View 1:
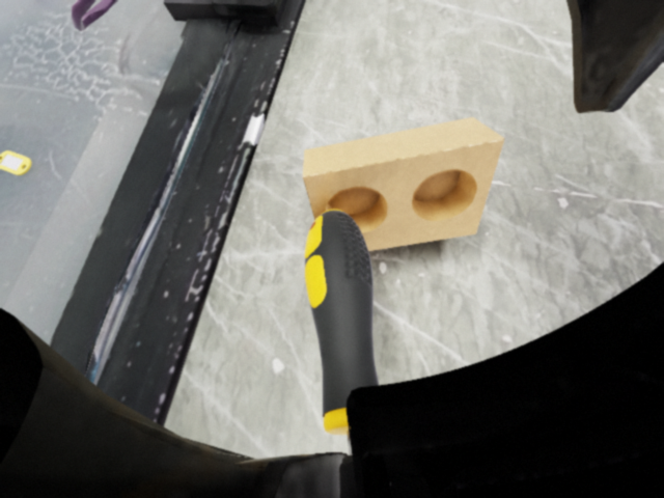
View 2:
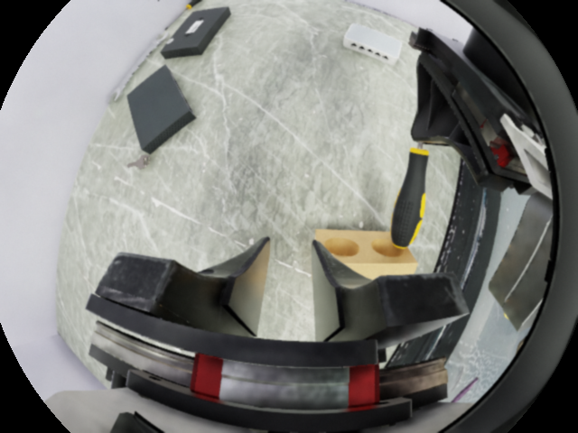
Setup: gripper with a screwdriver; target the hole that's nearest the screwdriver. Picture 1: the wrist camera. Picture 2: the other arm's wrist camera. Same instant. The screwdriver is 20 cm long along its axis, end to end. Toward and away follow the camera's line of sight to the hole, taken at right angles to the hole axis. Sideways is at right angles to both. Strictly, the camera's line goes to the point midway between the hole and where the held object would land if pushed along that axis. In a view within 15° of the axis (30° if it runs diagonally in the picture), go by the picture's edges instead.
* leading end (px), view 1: (333, 219)
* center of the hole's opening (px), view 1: (356, 212)
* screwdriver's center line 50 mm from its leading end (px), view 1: (340, 290)
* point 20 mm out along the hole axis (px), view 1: (361, 234)
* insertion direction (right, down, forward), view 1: [-0.05, -0.69, 0.72]
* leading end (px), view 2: (400, 245)
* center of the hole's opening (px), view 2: (387, 247)
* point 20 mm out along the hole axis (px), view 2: (392, 230)
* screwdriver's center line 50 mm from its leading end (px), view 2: (411, 200)
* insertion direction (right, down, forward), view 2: [-0.01, 0.90, 0.44]
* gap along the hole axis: 3.0 mm
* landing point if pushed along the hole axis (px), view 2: (399, 247)
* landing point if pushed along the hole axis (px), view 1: (332, 216)
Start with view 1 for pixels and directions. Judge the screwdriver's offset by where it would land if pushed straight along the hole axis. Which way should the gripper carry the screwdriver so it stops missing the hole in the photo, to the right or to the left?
It should carry it to the right.
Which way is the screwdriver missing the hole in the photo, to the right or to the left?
It's missing it to the left.
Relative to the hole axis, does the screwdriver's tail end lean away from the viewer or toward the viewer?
away
